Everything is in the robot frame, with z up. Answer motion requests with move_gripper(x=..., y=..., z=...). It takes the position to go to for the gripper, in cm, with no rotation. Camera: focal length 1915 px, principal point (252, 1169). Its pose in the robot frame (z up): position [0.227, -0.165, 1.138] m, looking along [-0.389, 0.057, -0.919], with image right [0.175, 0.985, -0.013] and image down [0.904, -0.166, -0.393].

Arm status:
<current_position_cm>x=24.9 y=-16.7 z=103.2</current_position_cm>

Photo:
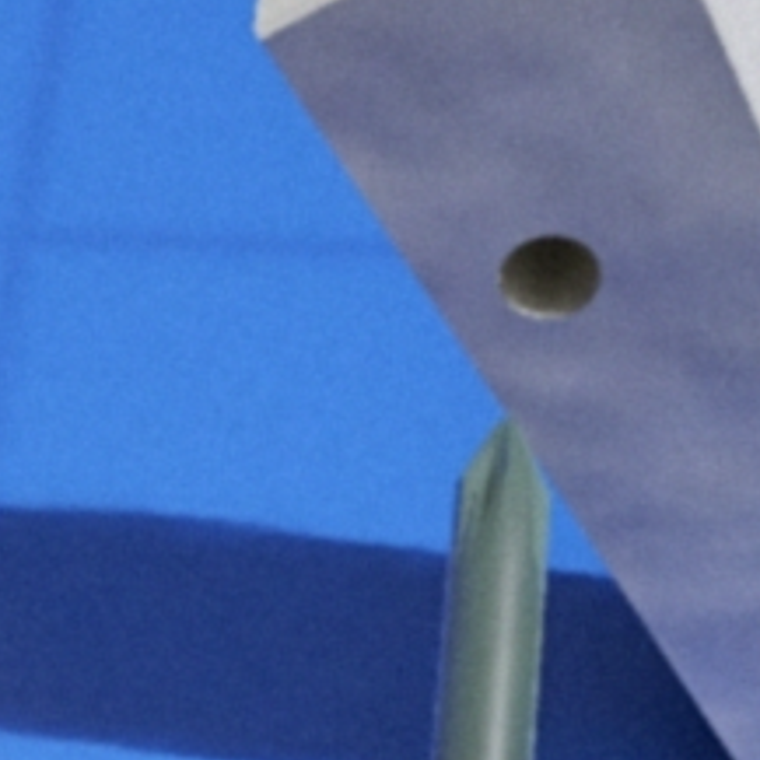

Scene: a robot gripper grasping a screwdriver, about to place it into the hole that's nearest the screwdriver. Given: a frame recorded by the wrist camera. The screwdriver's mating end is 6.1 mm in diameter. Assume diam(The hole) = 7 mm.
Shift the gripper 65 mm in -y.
move_gripper(x=24.9, y=-23.2, z=103.2)
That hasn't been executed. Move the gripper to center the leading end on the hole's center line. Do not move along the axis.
move_gripper(x=25.0, y=-16.5, z=102.9)
